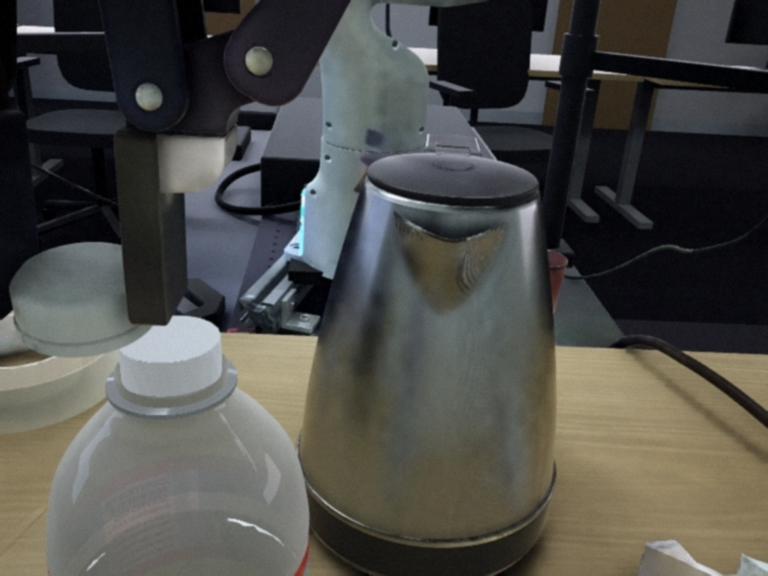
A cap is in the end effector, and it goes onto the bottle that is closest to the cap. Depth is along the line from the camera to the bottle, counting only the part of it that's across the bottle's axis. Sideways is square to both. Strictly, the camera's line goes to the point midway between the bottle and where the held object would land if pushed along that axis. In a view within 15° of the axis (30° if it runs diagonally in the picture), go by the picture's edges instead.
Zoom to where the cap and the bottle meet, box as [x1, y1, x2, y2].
[0, 170, 310, 480]
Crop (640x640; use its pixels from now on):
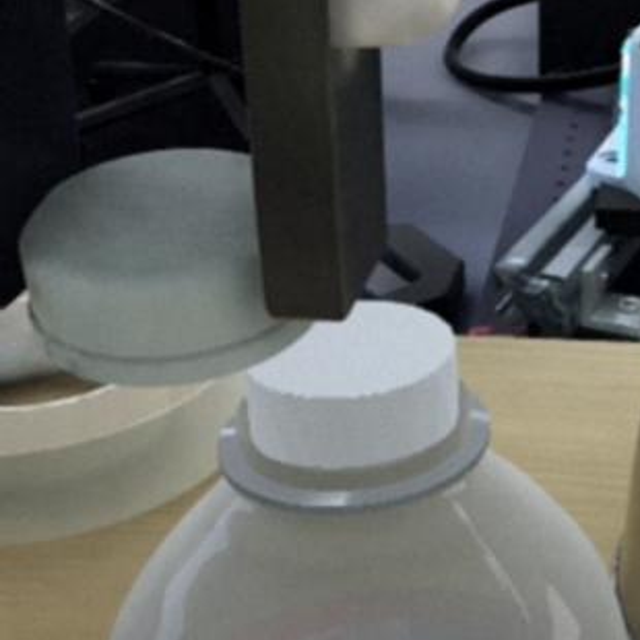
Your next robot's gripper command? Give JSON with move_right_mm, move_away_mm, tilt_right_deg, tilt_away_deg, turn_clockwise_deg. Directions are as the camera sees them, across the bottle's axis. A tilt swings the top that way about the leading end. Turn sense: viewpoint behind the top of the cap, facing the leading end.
{"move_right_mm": 15.9, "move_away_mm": -0.3, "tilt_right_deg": 2, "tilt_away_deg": 8, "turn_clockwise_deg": 0}
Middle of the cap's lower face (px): [184, 304]
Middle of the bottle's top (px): [350, 345]
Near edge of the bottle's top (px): [360, 395]
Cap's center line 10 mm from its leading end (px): [170, 221]
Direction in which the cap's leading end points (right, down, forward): [-0.07, 0.85, 0.53]
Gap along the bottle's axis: 6.7 mm
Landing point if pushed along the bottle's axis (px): [192, 361]
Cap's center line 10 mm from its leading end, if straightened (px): [173, 215]
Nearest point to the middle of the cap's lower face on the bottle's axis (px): [346, 290]
